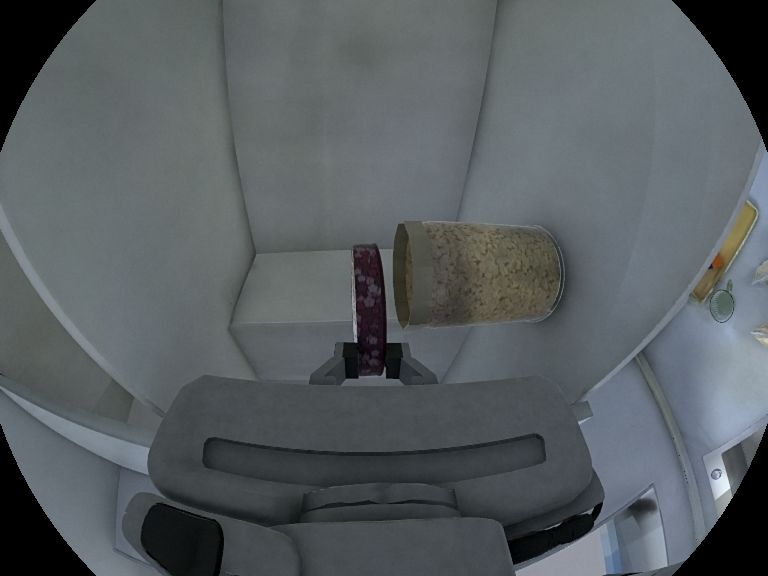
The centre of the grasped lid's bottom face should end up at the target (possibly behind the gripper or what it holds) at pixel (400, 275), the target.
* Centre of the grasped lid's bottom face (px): [377, 309]
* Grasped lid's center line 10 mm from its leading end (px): [364, 310]
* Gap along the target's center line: 23 mm
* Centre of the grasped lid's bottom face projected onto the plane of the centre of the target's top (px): [405, 308]

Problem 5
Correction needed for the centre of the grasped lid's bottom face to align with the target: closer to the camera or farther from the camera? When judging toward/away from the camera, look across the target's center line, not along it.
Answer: Farther
